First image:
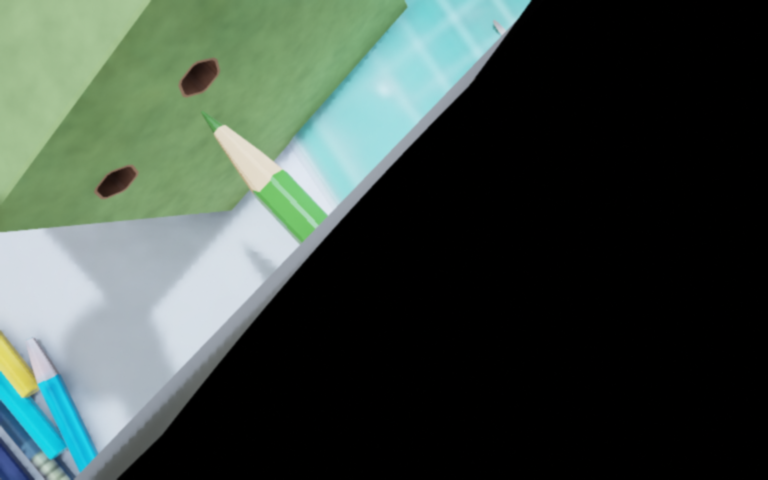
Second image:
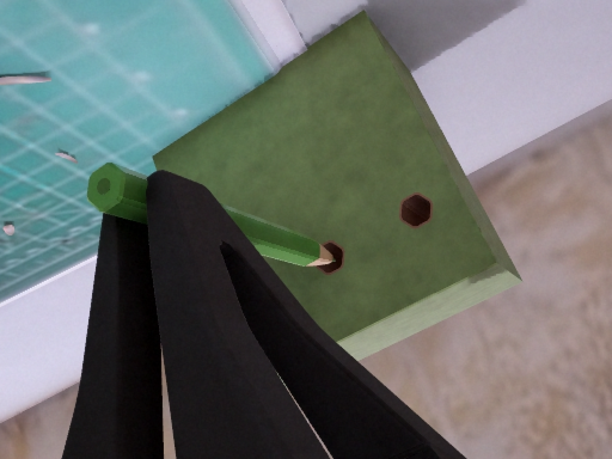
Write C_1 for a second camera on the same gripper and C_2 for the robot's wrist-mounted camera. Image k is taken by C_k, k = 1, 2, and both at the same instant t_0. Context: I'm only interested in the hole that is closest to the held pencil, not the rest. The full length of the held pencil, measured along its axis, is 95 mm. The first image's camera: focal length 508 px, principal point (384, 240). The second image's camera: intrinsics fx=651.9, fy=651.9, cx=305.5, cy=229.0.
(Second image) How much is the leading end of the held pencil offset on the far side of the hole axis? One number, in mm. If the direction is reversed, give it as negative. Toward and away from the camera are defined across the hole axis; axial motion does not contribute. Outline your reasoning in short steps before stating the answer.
The second image: leading end at (335, 260), hole at (329, 257)
The first image: leading end at (202, 111), hole at (199, 77)
Let g be the gap along the axis, d the offset away from the second image's camera, and s the offset downward in the second image
s ≈ 0.3 mm
In the second image it looks -1.8 mm out along the axis: 0.41 g + 0.91 d = -1.8
In the first image it looks 4.6 mm out along the axis: 0.87 g + 0.24 d - 0.44 s = 4.6
Solving: g = 6.8 mm, d = -5.1 mm
Answer: -5.1
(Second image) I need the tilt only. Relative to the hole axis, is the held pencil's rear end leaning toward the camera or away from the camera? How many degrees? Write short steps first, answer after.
If it were straight, the held pencil would be seen about 24° from end-on
It's seen about 23° from end-on
Its rear end leans 24 - 23 = 1° toward the camera, so its leading end points away from the camera
Answer: Toward, 1°
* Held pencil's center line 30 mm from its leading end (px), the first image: (306, 221)
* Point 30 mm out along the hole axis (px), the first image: (301, 182)
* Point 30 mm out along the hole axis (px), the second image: (283, 242)
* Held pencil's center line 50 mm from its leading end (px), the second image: (248, 232)
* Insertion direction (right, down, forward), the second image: [0.43, 0.16, 0.89]
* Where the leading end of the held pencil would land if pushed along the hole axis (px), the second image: (344, 263)
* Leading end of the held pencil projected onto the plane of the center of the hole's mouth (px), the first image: (178, 87)
